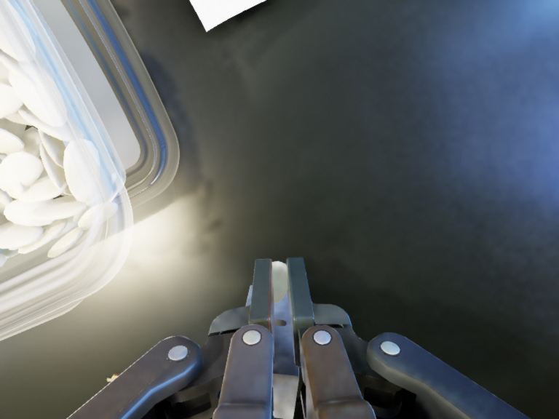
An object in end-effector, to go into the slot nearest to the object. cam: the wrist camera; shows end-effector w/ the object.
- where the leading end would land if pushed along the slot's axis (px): [271, 320]
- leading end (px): [273, 303]
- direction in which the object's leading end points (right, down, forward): [-0.10, 0.93, 0.36]

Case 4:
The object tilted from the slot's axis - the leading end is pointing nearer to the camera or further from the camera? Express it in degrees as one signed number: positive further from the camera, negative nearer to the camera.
5

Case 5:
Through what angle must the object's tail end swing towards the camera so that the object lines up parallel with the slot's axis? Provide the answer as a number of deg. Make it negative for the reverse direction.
-5
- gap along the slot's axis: 9 mm
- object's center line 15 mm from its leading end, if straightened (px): [276, 271]
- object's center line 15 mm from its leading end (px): [276, 273]
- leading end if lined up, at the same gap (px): [273, 304]
